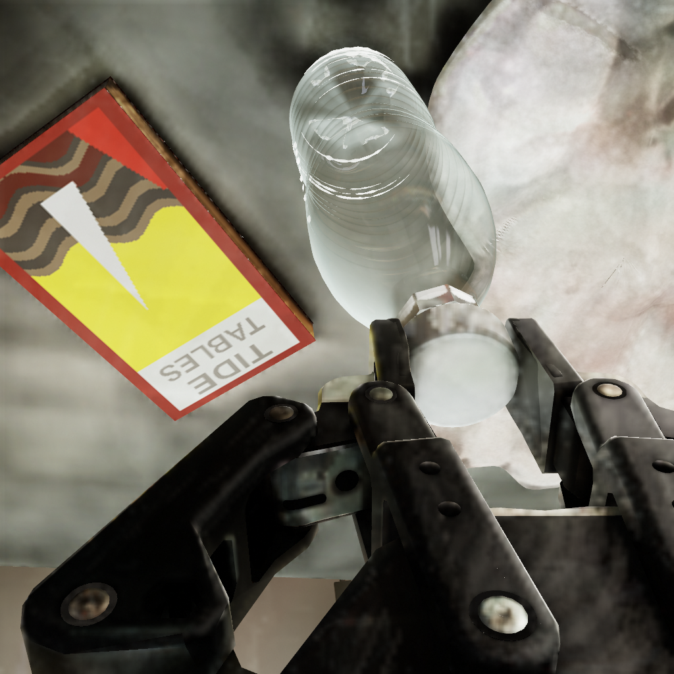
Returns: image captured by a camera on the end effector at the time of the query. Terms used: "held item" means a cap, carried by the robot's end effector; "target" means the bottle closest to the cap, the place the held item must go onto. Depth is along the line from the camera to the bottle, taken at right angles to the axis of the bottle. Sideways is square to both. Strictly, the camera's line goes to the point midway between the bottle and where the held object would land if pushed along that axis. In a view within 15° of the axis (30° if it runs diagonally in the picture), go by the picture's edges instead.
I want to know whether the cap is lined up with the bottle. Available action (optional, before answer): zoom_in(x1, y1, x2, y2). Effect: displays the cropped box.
zoom_in(300, 190, 560, 450)
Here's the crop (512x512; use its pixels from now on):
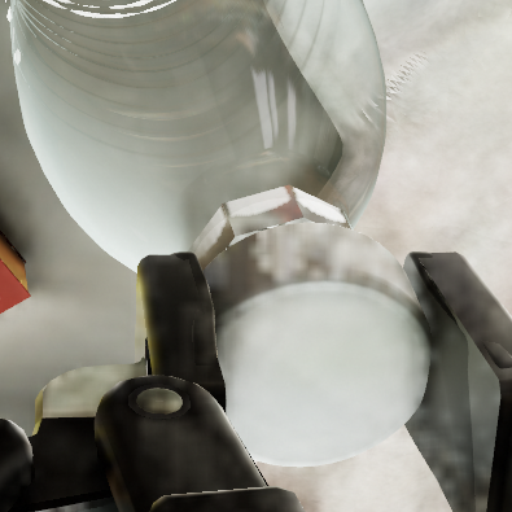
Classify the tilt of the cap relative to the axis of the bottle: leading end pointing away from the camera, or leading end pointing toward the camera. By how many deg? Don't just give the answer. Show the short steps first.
If it were straight, the cap would be seen about 41° from end-on
It's seen about 36° from end-on
Its back end leans 41 - 36 = 5° toward the camera, so its leading end points away from the camera
=> Away, 5 degrees
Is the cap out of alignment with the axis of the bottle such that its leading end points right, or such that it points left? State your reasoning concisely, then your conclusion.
Leading end at x=296, y=322
10 mm back along its center line: x=310, y=369
If it were straight, that would be at x=316, y=373
The difference has a component of 4.3 px left
At about 8.42 px/mm, that's 4.3 / 8.42 = 0.5 mm
Its back end leans asin(0.5 / 10) = 3° that way, so its leading end points right
=> Right
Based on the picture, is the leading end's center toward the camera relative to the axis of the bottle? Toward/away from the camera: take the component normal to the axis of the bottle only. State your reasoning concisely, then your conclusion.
Leading end at x=296, y=322, bottle at x=282, y=291
Gap along the axis ≈ 16.2 mm
Pushed straight on, it lands at x=267, y=249
Its miss has a component of 45.4 px toward the camera
Scale that way ≈ 5.67 px/mm
Offset = 45.4 / 5.67 = 8.0 mm
=> Yes
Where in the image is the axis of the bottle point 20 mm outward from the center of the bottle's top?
x=318, y=385
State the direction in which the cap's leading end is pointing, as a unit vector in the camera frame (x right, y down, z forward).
[-0.03, -0.55, 0.84]
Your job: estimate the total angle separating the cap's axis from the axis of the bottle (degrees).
6 degrees
